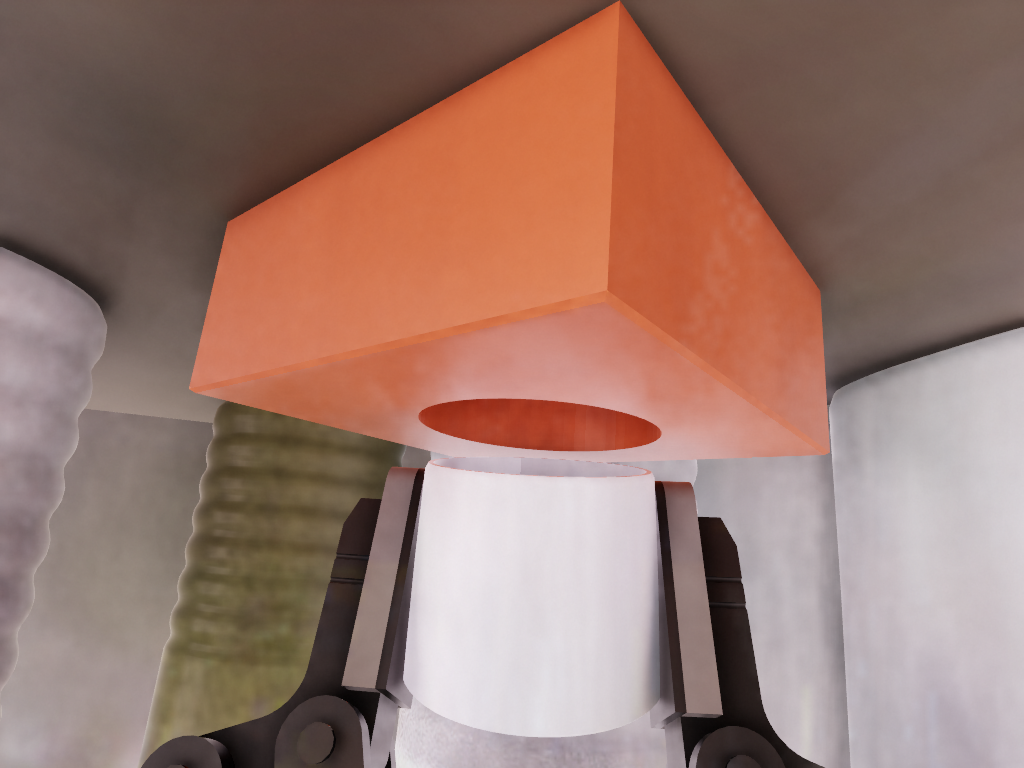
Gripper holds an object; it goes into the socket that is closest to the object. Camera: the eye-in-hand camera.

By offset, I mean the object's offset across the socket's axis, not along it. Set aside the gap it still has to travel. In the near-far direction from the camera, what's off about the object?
It's too near the camera.
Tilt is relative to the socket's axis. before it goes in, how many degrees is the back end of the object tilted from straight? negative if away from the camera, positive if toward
-13°
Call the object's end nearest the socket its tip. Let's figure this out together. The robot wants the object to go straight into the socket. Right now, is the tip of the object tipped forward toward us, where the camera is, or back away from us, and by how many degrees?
Forward toward us, 13 degrees.
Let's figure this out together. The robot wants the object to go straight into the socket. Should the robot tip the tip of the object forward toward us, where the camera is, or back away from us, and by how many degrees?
Back away from us, 13 degrees.
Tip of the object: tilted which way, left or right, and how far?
2° to the left
